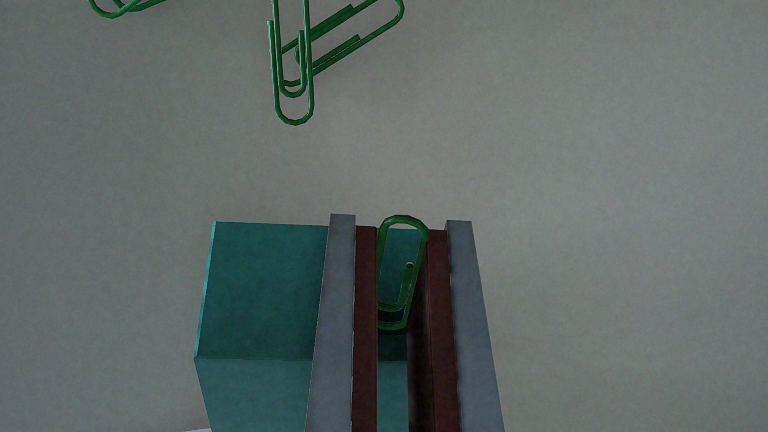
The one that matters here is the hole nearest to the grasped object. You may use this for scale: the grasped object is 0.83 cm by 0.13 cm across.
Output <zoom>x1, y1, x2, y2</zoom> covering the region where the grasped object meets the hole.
<zoom>310, 180, 510, 380</zoom>
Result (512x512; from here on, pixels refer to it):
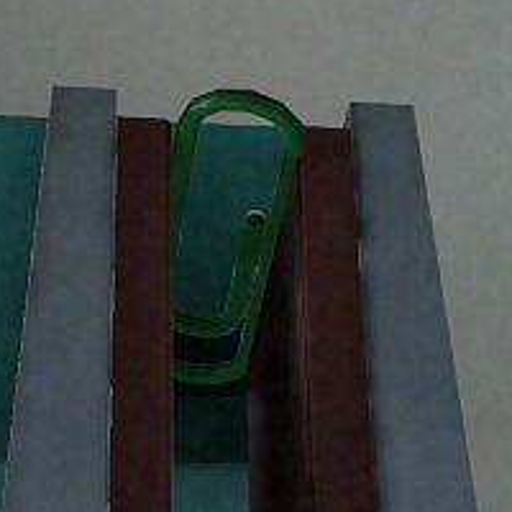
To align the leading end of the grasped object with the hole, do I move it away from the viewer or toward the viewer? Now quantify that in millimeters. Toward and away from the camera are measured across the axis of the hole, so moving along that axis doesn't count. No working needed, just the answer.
2 mm away
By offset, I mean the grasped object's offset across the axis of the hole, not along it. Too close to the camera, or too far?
Too close.
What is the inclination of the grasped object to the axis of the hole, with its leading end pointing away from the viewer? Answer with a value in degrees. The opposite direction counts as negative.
-1
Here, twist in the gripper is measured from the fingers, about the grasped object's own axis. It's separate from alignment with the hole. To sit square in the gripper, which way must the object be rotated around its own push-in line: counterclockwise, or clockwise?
It must be rotated counterclockwise, by 11 degrees.
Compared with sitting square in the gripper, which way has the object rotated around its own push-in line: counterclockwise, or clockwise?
It has rotated clockwise, by 11 degrees.
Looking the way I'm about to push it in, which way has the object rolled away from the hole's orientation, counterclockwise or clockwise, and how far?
Clockwise, 12°.
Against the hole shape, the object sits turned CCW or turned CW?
CW
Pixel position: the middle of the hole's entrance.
[182, 361]
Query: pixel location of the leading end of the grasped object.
[185, 377]
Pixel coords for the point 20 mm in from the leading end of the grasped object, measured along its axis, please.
[219, 200]
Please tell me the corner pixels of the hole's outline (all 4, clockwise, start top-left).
[91, 325], [272, 331], [275, 399], [90, 393]
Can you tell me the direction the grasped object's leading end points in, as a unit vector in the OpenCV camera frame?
[-0.10, 0.61, 0.79]
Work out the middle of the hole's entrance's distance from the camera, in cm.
13.1 cm
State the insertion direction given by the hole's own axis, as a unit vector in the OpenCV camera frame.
[-0.08, 0.59, 0.80]
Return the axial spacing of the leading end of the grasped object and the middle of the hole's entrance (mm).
1
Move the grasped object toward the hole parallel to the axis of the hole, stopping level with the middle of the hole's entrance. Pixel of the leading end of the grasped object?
[184, 385]
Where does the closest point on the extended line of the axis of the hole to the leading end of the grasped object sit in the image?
[184, 353]
